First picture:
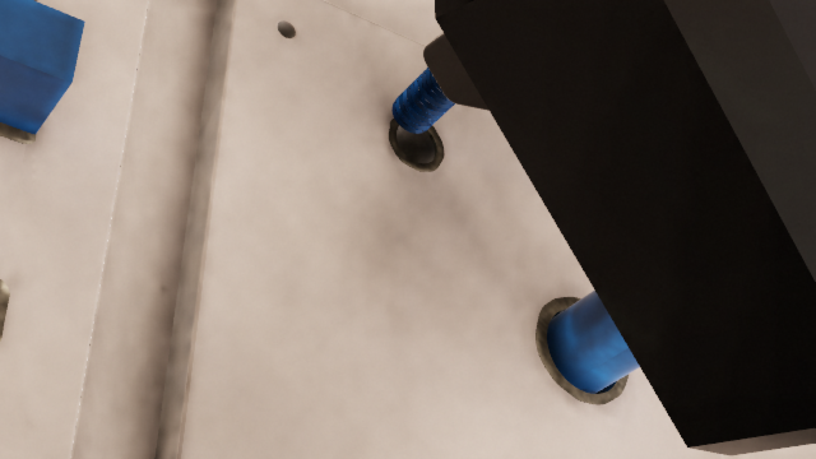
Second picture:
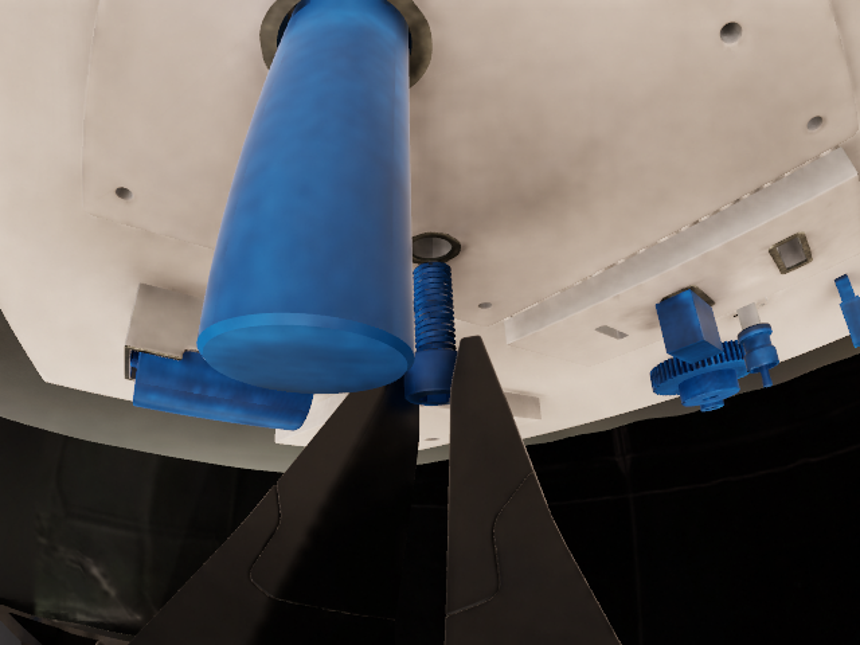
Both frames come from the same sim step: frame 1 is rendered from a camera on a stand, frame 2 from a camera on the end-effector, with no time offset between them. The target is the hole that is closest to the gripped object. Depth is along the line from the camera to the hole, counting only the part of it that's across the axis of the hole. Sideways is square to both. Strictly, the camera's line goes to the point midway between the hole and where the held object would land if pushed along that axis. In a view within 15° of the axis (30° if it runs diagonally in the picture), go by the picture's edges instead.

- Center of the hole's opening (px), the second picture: [430, 249]

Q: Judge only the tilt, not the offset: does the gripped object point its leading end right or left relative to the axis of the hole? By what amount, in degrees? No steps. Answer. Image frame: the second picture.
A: 0 deg
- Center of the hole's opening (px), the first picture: [416, 142]
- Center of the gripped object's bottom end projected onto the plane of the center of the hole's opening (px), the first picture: [403, 121]
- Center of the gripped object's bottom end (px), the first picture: [410, 115]
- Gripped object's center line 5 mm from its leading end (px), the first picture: [425, 101]
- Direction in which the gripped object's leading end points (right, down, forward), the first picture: [-0.53, 0.46, 0.71]
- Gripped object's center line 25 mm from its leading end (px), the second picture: [437, 383]

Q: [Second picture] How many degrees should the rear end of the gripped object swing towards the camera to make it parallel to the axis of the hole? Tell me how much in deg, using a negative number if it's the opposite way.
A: 1
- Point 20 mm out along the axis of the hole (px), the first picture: [478, 86]

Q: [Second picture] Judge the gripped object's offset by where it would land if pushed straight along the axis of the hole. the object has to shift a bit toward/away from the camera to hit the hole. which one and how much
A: toward, 4.6 mm

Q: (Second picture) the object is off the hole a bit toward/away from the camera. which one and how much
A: away, 4.6 mm
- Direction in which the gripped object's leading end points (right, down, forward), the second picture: [-0.04, -0.92, 0.39]
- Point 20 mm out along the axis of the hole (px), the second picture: [434, 338]
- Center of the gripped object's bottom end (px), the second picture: [432, 270]
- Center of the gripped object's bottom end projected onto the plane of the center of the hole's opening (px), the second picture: [431, 261]

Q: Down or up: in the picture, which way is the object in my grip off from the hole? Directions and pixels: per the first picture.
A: up
